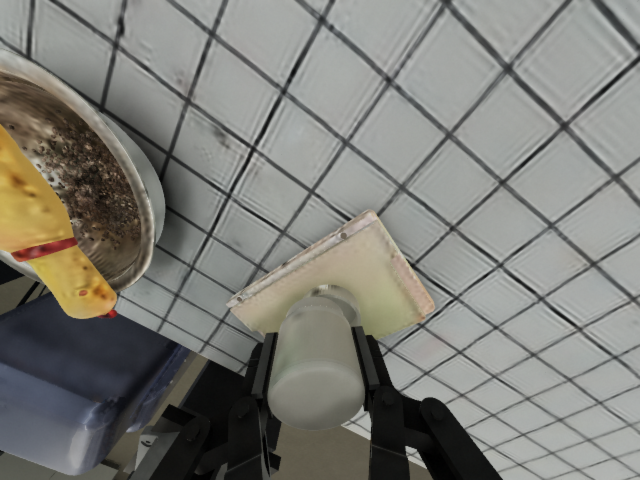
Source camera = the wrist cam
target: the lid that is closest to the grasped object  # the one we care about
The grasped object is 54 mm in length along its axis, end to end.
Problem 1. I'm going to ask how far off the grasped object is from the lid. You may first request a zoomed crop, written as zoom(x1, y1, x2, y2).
zoom(200, 260, 410, 470)
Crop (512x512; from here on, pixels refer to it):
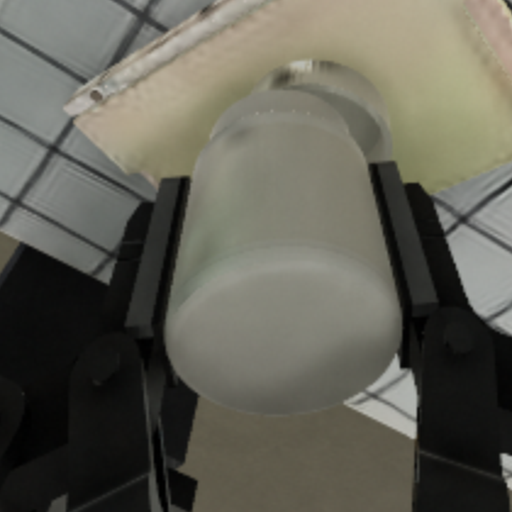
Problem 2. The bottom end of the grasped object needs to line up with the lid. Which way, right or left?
Right
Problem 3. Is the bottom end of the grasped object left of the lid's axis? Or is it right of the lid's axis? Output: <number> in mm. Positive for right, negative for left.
-10.1
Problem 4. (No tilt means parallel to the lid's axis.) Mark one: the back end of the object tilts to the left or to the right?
right
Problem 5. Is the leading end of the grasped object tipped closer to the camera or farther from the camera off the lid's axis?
Farther
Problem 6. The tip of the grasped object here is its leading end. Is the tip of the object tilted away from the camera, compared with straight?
Yes
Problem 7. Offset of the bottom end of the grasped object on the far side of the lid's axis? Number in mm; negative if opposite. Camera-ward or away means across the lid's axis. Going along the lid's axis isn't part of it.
-2.5
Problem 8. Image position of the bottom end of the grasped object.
(280,148)
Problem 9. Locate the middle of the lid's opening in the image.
(314,147)
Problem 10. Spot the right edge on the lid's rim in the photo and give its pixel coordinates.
(384,156)
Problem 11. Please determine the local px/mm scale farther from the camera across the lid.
2.5
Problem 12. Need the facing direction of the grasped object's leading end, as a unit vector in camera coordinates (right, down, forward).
[-0.04, -0.35, 0.93]
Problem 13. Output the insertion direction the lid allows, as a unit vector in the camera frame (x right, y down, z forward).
[0.09, -0.38, 0.92]
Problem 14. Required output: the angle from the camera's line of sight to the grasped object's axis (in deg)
42°
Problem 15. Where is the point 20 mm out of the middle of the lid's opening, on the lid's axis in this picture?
(310,202)
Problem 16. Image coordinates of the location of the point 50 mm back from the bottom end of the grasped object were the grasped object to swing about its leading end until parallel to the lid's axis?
(252,330)
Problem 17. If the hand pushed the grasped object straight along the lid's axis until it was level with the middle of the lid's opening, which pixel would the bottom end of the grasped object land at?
(282,136)
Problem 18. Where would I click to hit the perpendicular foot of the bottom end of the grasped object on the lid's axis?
(313,159)
